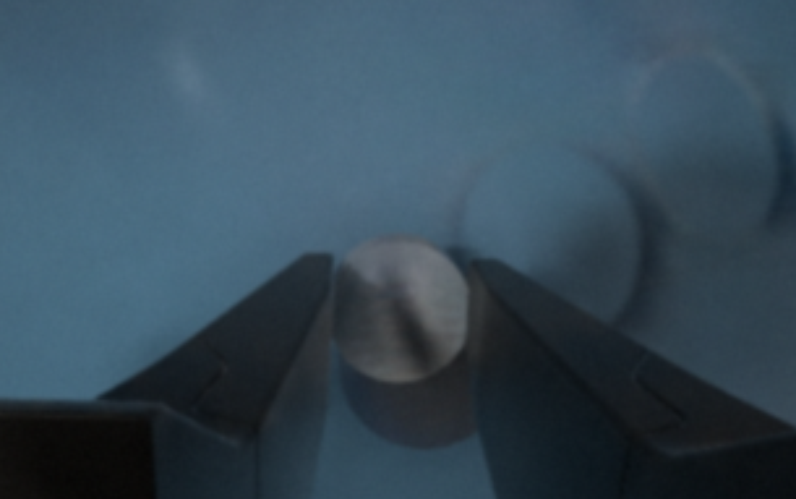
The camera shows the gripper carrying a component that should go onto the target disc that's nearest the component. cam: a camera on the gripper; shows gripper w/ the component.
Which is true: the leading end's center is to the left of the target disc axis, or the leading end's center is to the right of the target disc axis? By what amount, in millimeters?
1.9 mm left
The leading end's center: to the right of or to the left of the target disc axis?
Left
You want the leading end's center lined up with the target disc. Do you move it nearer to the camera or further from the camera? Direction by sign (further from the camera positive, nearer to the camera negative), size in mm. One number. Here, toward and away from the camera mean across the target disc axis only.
17.2
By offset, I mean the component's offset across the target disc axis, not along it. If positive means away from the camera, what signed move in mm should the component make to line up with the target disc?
+17.2 mm
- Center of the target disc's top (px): (426, 365)
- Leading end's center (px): (397, 300)
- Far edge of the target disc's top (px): (447, 446)
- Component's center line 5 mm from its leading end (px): (399, 310)
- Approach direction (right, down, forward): [-0.03, -0.09, 1.00]
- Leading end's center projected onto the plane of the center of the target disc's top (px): (390, 272)
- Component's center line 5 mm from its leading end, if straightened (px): (399, 309)
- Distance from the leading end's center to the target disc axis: 17.3 mm
